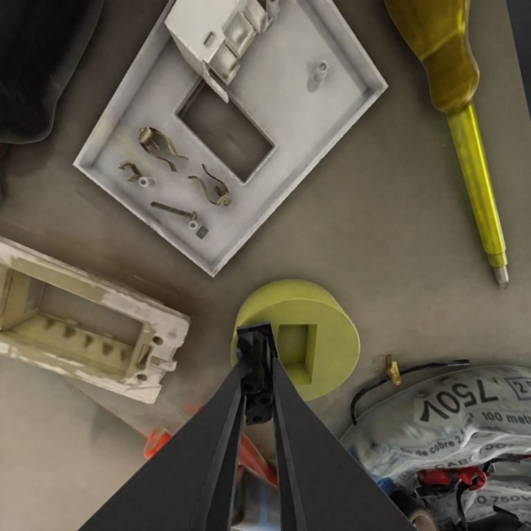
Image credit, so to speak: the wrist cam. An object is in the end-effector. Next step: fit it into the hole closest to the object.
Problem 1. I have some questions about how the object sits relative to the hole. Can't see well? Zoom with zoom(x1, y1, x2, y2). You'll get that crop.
zoom(180, 280, 360, 460)
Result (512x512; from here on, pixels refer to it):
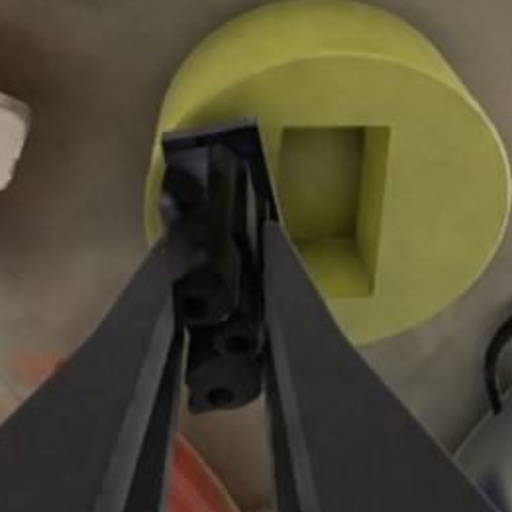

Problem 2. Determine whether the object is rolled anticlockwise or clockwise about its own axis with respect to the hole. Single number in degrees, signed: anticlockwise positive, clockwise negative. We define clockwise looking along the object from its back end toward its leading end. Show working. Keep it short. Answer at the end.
Across its leading end, its midline runs from [183, 216] to [277, 199]
Matched to the hole, that would run from [182, 208] to [277, 207]
So it's rolled about 12° anticlockwise
So: 12

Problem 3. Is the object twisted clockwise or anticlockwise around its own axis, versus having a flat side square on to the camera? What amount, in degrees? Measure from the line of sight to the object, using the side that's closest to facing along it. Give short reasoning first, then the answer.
Across its leading end, its midline runs from [183, 216] to [277, 199]
Square to the camera, that would run from [182, 209] to [277, 206]
So it's rolled about 11° anticlockwise
So: anticlockwise, 11 deg

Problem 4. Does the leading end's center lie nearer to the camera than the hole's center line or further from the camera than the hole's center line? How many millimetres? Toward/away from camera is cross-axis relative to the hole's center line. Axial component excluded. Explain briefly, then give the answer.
Leading end at [230, 208], hole at [328, 217]
Gap along the axis ≈ 1.1 mm
Pushed straight in, it lands at [230, 203]
Its miss has a component of 25.1 px nearer to the camera
Scale that way ≈ 4.02 px/mm
Offset = 25.1 / 4.02 = 6.2 mm
So: nearer, 6.2 mm

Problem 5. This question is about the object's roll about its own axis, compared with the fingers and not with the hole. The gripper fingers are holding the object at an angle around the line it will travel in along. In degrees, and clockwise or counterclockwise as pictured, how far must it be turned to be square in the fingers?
12 degrees, clockwise

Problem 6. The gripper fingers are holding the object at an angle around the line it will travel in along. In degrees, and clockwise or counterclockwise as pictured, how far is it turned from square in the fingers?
12 degrees, counterclockwise
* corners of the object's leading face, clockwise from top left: [158, 132], [258, 113], [294, 275], [205, 291]
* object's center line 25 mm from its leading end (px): [231, 330]
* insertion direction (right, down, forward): [-0.03, -0.32, 0.95]
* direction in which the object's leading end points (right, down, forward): [-0.03, -0.33, 0.94]
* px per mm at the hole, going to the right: 5.0
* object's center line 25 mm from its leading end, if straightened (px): [231, 329]
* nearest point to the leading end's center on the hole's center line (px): [329, 221]
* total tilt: 1 deg
